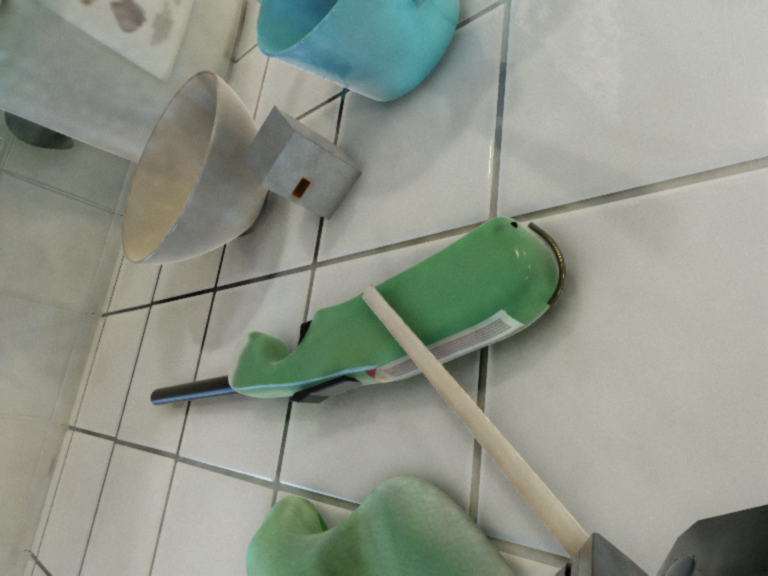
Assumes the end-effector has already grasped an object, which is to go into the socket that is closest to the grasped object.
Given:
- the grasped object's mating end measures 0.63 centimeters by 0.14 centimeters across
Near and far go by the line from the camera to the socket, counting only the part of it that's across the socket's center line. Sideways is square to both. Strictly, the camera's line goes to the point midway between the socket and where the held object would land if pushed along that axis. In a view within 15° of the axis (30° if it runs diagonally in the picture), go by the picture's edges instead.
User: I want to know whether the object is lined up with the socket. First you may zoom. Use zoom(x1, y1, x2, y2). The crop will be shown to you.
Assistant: zoom(210, 150, 470, 410)
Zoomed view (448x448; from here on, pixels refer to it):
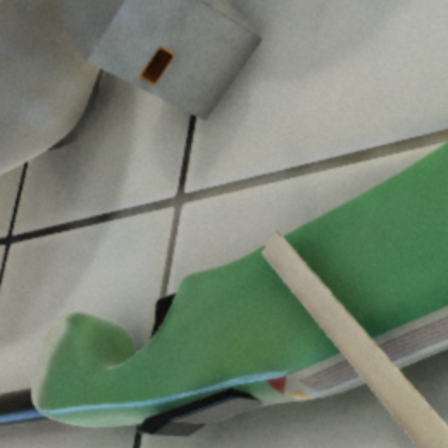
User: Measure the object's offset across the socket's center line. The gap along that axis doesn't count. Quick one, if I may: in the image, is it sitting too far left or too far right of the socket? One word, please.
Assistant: left
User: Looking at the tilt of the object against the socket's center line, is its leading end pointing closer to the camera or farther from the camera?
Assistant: farther
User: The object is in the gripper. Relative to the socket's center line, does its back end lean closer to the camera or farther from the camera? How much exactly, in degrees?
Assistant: closer, 6°
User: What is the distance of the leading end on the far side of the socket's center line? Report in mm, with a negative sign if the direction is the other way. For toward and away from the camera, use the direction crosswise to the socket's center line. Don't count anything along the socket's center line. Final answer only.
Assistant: 0.1
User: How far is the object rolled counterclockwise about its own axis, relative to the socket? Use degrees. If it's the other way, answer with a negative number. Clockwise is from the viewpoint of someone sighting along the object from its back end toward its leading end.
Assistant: 1
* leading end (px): (270,242)
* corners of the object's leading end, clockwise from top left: (275,230), (279,232), (265,255), (260,253)
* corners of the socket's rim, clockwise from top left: (159,47), (173,55), (155,83), (140,76)
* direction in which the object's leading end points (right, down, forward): [-0.43, -0.48, 0.76]
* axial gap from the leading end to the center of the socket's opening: 87.0 mm
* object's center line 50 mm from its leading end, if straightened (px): (378,401)
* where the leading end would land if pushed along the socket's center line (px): (151,69)
